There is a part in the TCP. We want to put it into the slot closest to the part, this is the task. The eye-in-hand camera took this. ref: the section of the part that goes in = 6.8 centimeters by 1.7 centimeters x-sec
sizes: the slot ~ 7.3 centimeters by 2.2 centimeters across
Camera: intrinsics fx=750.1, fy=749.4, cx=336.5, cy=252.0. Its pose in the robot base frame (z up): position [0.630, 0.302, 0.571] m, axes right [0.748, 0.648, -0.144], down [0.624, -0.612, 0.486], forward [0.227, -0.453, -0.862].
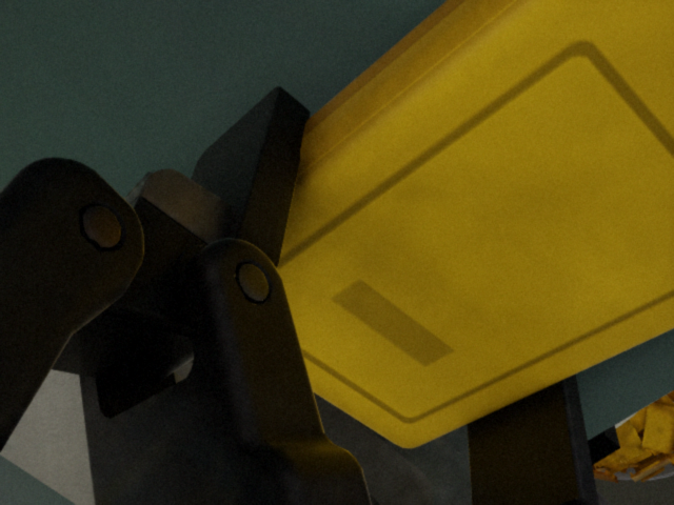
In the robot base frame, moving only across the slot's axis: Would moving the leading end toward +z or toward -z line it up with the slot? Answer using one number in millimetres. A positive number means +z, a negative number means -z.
3
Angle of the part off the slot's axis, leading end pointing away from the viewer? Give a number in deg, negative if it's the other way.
5
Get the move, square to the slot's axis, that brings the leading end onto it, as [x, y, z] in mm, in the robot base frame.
[12.3, 0.0, 2.6]
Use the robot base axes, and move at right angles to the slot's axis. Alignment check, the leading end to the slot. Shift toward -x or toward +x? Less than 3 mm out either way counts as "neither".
+x
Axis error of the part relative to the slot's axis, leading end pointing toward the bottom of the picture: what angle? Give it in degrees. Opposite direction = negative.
-8
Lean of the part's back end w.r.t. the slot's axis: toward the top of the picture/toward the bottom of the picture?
Down
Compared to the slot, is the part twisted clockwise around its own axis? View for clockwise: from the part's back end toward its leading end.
No
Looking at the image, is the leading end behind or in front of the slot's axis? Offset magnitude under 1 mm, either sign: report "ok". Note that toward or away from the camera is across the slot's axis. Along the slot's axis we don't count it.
In front
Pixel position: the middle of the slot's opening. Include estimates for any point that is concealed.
(306, 422)
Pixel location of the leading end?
(292, 354)
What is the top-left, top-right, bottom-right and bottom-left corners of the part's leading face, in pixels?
(169, 241), (403, 399), (402, 454), (150, 295)
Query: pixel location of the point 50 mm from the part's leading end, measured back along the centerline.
(493, 229)
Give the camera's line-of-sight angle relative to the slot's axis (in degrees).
53°
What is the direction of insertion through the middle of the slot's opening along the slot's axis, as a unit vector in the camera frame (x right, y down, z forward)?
[-0.65, 0.61, 0.45]
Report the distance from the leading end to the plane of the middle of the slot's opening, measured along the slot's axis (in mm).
10 mm
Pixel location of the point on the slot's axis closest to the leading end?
(336, 398)
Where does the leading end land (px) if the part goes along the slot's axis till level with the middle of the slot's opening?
(263, 380)
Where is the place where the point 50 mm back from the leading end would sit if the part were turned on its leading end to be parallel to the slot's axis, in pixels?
(475, 192)
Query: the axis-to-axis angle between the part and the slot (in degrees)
9°
